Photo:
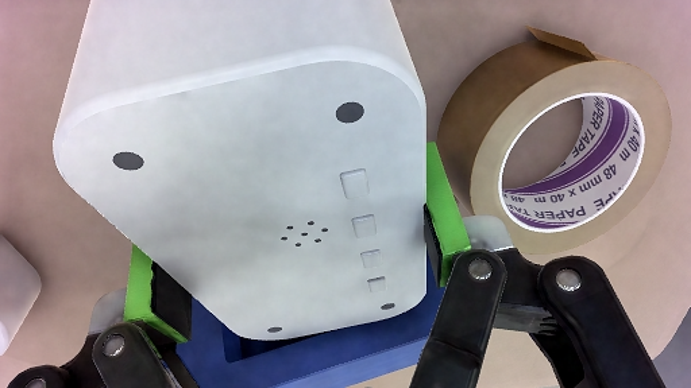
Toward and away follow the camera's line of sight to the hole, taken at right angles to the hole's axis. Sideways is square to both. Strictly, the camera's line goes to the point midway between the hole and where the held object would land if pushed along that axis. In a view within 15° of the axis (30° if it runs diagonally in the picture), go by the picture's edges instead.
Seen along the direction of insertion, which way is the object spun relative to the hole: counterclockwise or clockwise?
It's spun clockwise.
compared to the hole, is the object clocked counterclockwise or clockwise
clockwise
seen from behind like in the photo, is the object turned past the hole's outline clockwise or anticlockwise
clockwise
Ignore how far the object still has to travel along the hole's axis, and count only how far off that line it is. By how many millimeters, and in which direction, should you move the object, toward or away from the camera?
6 mm away from the camera
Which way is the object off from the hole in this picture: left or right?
right
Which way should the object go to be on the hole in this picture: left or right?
left
